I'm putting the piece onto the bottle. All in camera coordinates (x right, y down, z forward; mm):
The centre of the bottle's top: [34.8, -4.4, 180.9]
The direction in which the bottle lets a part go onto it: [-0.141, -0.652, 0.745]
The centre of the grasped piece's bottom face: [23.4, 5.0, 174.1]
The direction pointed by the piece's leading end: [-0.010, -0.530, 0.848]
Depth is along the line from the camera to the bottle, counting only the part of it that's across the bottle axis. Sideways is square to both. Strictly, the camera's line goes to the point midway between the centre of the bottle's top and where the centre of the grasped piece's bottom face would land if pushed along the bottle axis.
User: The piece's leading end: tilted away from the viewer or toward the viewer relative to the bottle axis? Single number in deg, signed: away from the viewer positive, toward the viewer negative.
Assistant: 11.4

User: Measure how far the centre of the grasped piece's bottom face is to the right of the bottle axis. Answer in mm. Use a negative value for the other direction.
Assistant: -13

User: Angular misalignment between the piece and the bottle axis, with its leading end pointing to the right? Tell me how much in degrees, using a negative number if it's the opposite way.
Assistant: 3.4
